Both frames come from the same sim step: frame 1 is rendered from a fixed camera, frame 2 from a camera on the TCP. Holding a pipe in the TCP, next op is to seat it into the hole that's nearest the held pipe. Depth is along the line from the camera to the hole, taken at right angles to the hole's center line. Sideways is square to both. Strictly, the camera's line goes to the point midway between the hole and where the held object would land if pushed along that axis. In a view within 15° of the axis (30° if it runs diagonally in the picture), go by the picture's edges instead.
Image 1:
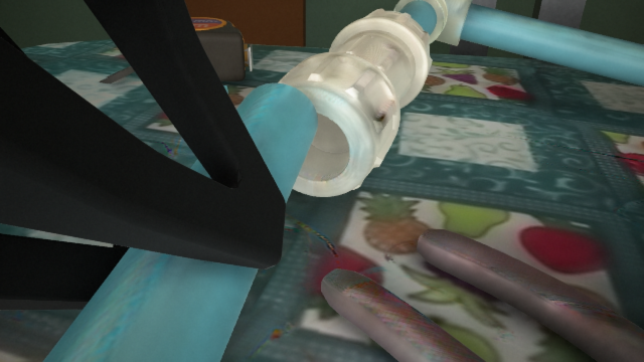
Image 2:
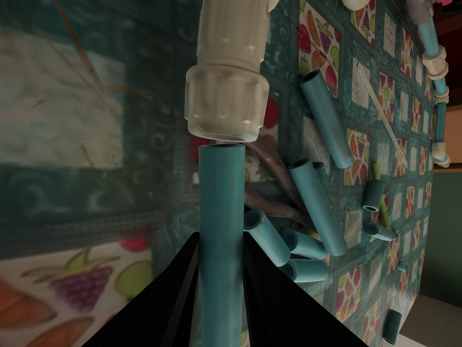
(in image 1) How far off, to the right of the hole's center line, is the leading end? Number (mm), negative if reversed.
-11.8

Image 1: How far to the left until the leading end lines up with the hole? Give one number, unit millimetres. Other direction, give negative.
-11.8

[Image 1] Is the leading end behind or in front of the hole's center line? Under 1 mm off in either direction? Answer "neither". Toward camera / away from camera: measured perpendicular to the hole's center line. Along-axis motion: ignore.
In front

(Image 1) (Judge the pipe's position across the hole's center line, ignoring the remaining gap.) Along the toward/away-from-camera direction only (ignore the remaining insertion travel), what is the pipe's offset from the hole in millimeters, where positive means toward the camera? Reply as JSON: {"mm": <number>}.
{"mm": 3.2}

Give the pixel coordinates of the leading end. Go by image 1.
[280, 117]

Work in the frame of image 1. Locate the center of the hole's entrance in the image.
[311, 147]

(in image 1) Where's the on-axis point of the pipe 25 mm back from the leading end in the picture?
[252, 166]

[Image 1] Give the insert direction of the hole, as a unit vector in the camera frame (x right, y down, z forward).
[0.34, -0.49, 0.80]

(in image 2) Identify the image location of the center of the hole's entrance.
[223, 137]

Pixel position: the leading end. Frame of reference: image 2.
[221, 144]

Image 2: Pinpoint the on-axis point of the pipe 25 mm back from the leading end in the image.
[221, 197]

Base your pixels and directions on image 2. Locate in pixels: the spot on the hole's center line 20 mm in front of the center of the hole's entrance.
[218, 176]

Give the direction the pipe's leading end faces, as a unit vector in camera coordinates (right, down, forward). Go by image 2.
[0.01, -0.98, -0.18]

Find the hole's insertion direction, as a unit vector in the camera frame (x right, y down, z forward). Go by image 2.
[0.11, -0.99, -0.05]

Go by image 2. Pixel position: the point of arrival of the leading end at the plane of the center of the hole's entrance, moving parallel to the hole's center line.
[222, 134]

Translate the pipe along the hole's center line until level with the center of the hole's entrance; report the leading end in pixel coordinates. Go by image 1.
[286, 111]
